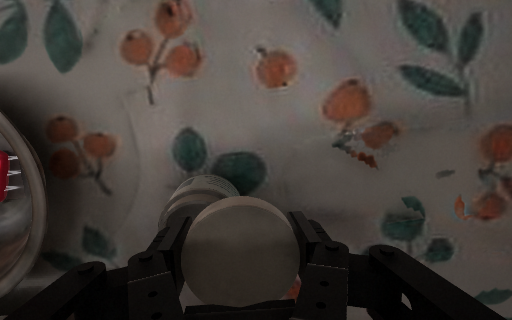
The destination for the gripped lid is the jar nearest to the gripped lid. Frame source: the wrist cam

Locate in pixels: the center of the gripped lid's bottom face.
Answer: (241, 248)

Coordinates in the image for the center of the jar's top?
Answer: (198, 238)

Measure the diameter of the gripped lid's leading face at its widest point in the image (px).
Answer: 110

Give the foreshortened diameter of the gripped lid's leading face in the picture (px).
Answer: 100

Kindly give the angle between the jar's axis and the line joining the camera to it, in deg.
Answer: 27.0

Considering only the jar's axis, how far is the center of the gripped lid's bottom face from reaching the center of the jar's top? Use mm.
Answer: 19.5 mm

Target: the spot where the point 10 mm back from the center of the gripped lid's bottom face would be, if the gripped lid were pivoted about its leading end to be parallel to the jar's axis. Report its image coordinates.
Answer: (241, 259)

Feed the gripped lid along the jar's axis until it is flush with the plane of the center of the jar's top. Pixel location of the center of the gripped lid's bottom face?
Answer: (240, 230)

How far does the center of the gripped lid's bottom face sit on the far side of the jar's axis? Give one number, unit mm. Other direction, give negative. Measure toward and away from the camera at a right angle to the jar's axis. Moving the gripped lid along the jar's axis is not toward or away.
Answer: -7.9

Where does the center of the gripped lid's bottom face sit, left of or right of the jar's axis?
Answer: Right

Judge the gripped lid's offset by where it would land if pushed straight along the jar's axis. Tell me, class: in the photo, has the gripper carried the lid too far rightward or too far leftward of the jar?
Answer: It has carried it too far rightward.
